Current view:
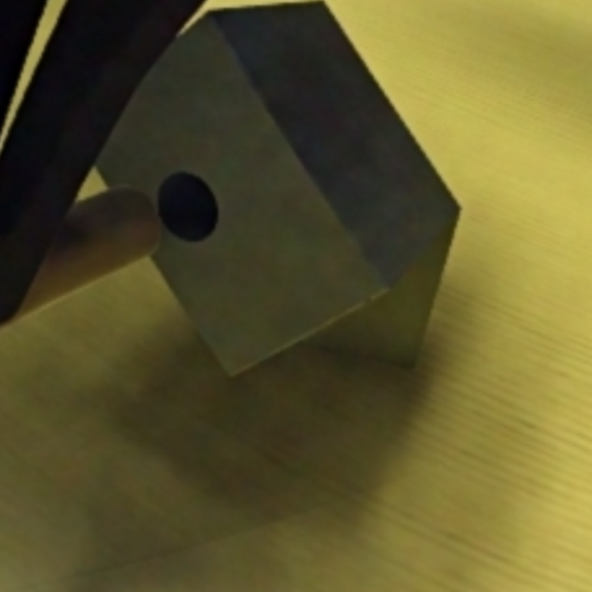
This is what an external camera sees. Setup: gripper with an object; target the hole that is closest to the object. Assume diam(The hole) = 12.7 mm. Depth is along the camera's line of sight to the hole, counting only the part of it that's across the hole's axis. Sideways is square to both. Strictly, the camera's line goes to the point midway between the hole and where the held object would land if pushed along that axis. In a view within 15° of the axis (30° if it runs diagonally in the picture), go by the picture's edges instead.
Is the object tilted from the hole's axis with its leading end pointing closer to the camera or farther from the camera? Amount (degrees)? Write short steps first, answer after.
Leading end at (136, 219)
10 mm back along its center line: (97, 237)
If it were straight, that would be at (98, 236)
The difference has a component of 1.2 px farther from the camera
At about 4.8 px/mm, that's 1.2 / 4.8 = 0.2 mm
Its tail end leans asin(0.2 / 10) = 1° that way, so its leading end points closer to the camera
Final answer: 1° closer
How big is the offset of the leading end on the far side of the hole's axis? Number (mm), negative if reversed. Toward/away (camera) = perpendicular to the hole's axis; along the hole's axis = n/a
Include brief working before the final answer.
Leading end at (136, 219), hole at (187, 207)
Gap along the axis ≈ 16.0 mm
Pushed straight in, it lands at (189, 194)
Its miss has a component of 7.5 px closer to the camera
Scale that way ≈ 4.54 px/mm
Offset = 7.5 / 4.54 = 1.7 mm
Final answer: -1.7
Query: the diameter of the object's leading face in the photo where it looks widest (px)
74
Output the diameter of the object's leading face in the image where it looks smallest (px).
54
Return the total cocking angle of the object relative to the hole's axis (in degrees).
1
